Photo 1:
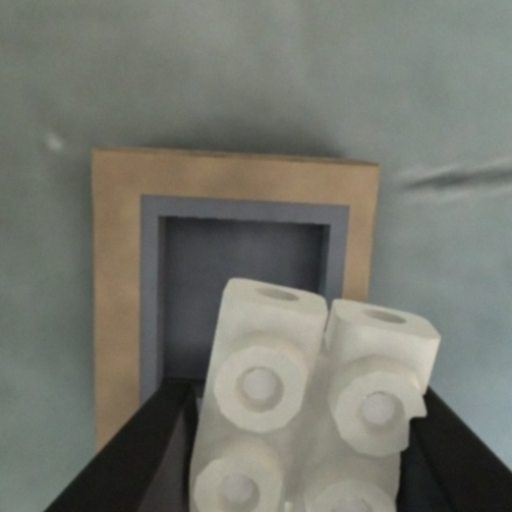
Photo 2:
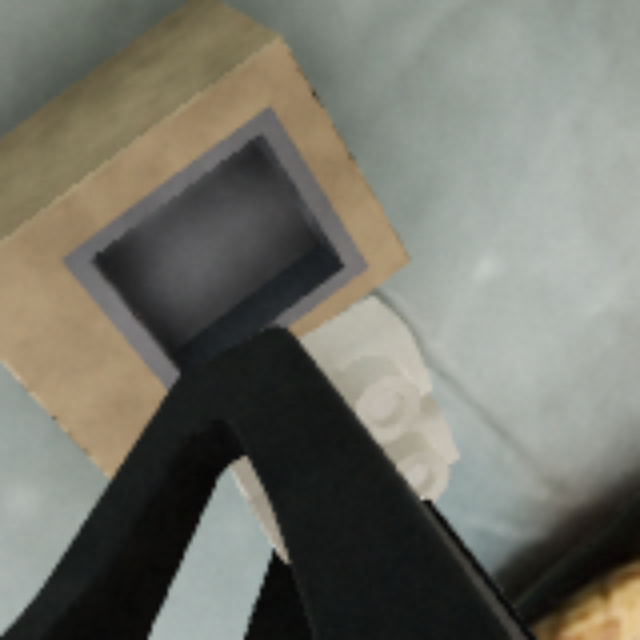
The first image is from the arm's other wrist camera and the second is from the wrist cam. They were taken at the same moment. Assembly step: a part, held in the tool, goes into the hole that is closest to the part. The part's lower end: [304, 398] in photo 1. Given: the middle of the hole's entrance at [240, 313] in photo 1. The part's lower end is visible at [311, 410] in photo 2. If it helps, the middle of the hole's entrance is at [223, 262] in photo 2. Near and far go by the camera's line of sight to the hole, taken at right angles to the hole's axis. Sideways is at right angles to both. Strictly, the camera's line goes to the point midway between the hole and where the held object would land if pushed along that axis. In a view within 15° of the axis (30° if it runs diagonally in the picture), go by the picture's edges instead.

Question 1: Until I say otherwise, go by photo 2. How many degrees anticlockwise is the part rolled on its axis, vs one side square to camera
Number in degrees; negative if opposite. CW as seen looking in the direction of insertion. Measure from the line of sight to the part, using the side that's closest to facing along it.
-12
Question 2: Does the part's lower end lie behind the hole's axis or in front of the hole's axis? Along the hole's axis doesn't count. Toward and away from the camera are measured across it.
Behind
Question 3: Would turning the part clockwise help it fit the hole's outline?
No.
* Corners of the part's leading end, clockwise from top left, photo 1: [233, 276], [422, 315], [369, 511], [194, 475]
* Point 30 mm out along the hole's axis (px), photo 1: [236, 383]
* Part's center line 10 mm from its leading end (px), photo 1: [305, 435]
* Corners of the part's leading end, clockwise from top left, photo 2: [188, 396], [368, 291], [421, 423], [257, 521]
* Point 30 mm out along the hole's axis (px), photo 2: [314, 369]
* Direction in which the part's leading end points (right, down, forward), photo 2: [-0.34, -0.46, 0.82]
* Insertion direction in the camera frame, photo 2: [-0.36, -0.50, 0.79]
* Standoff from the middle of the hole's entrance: 26.2 mm
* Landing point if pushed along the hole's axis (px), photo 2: [234, 313]
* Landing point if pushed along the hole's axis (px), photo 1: [290, 333]
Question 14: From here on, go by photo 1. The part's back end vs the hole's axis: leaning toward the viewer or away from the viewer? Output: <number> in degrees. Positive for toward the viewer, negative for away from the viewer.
1
